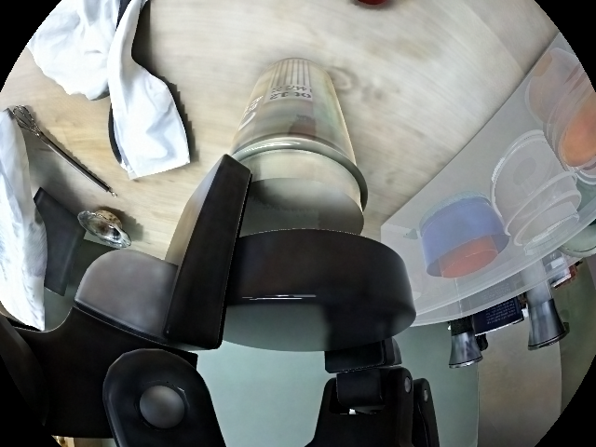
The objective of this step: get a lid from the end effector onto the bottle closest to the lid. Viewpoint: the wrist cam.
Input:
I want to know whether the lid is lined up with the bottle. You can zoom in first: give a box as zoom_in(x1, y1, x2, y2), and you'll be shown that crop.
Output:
zoom_in(180, 60, 510, 390)
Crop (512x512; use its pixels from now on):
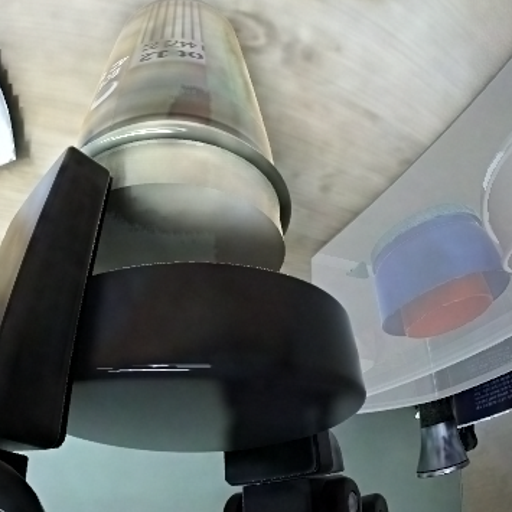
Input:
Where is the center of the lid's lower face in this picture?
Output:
[190, 360]
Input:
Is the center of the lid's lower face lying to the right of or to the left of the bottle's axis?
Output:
right
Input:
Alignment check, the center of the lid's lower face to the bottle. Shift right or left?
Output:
left
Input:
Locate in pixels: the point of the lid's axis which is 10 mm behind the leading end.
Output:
[190, 422]
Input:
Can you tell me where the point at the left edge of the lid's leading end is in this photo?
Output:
[39, 351]
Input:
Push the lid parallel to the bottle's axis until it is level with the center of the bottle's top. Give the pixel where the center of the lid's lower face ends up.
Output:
[190, 254]
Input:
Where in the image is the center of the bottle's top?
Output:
[168, 265]
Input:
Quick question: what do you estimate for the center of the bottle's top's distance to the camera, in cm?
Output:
6.7 cm
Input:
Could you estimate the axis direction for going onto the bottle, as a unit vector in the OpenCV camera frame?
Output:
[0.01, -0.83, 0.55]
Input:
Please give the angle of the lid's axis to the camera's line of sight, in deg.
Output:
67 deg
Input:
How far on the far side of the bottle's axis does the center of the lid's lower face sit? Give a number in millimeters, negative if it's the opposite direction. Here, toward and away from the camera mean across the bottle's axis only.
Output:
-4.1
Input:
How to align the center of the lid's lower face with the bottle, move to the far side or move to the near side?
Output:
far side
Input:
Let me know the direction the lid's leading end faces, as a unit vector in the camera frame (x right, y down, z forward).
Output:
[0.01, -0.76, 0.65]
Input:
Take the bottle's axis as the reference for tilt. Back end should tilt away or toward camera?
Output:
away
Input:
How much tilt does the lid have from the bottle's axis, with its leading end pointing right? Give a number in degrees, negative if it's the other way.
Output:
0
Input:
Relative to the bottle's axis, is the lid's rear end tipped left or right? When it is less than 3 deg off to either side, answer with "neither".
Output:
neither
